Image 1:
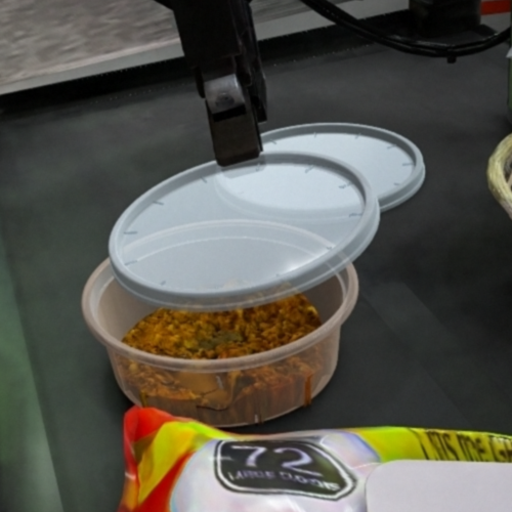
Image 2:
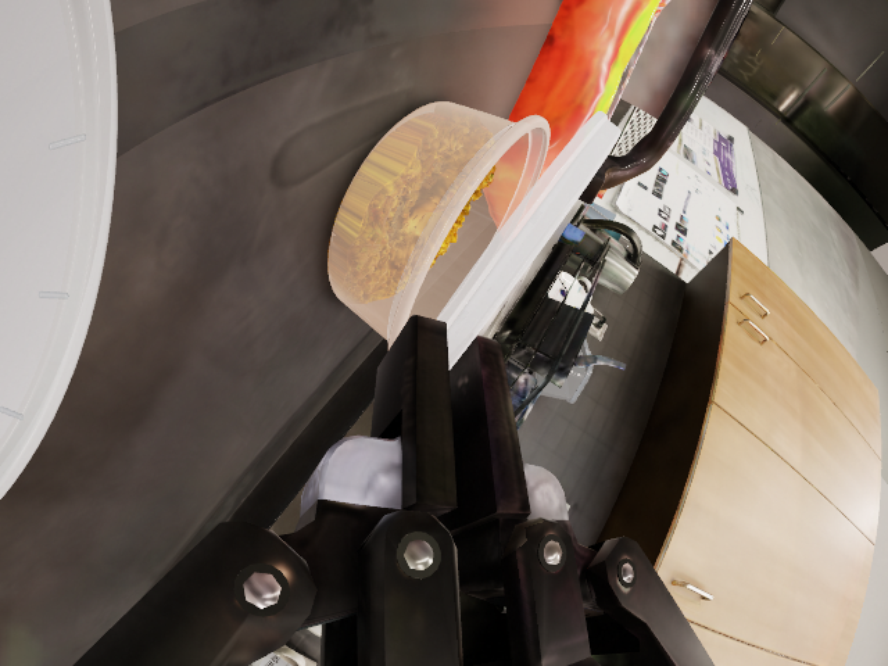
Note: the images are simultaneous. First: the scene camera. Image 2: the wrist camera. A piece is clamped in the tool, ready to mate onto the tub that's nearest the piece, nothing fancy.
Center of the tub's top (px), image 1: (215, 282)
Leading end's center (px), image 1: (240, 230)
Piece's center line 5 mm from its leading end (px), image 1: (237, 221)
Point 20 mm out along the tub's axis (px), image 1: (210, 242)
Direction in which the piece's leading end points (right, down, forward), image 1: [0.29, 0.83, 0.47]
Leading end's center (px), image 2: (495, 260)
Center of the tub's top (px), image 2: (482, 250)
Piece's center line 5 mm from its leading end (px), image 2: (507, 269)
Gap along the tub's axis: 10.9 mm
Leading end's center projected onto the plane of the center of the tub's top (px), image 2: (468, 244)
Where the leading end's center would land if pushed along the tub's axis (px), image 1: (242, 252)
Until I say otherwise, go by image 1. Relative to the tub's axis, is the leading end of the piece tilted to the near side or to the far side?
Far side
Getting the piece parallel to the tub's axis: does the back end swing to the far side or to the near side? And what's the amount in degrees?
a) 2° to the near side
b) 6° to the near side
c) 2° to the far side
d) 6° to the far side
c
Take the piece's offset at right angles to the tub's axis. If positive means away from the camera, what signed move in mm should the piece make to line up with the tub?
-24.2 mm
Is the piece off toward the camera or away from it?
away
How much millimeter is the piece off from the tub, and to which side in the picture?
12.9 mm to the right
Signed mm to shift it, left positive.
12.9 mm
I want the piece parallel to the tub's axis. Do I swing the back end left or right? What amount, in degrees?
7° right
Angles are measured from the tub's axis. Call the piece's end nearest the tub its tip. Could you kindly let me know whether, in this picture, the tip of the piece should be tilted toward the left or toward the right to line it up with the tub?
The tip should be tilted toward the left.
